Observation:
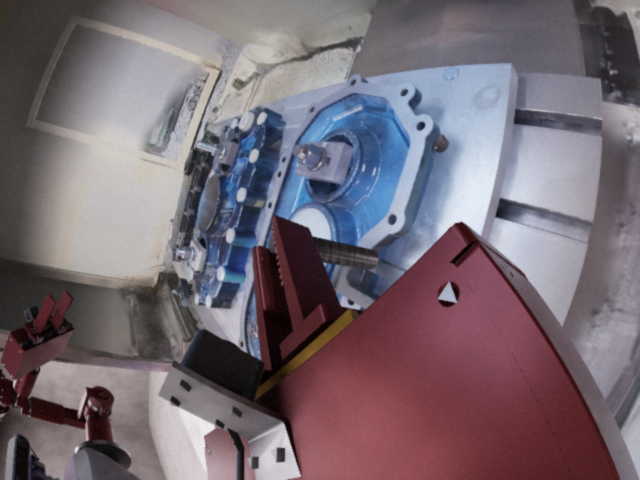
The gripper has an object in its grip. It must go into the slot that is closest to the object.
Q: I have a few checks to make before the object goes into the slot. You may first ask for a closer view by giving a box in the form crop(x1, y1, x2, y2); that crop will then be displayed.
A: crop(280, 170, 450, 340)
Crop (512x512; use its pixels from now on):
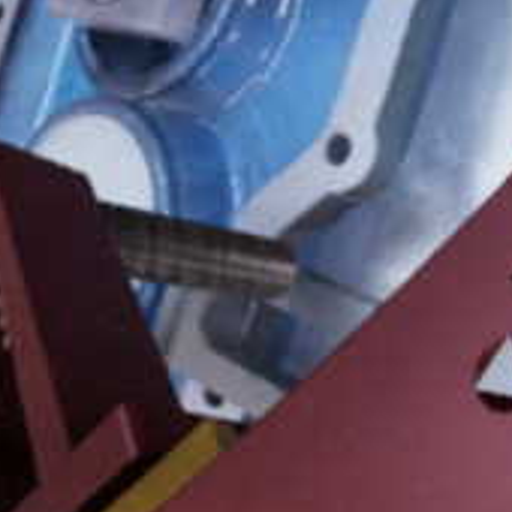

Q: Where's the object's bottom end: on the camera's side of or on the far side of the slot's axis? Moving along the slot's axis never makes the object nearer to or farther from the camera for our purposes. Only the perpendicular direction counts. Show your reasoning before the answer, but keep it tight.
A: Leading end at (272, 269), slot at (266, 342)
Gap along the axis ≈ 12.6 mm
Pushed straight in, it lands at (302, 275)
Its miss has a component of 25.6 px towards the camera
Scale that way ≈ 3.01 px/mm
Offset = 25.6 / 3.01 = 8.5 mm
Final answer: camera's side

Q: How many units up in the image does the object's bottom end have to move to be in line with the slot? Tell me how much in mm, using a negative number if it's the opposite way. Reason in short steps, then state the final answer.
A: Leading end at (272, 269), slot at (266, 342)
Gap along the axis ≈ 12.6 mm
Pushed straight in, it lands at (302, 275)
Its miss has a component of 71.4 px up in the image
Scale that way ≈ 3.83 px/mm
Offset = 71.4 / 3.83 = 18.6 mm
Final answer: -18.6

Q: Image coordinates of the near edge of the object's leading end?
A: (296, 271)

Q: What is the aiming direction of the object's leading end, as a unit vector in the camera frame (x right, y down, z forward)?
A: [0.74, 0.16, 0.66]

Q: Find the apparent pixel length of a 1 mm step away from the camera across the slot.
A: 2.9
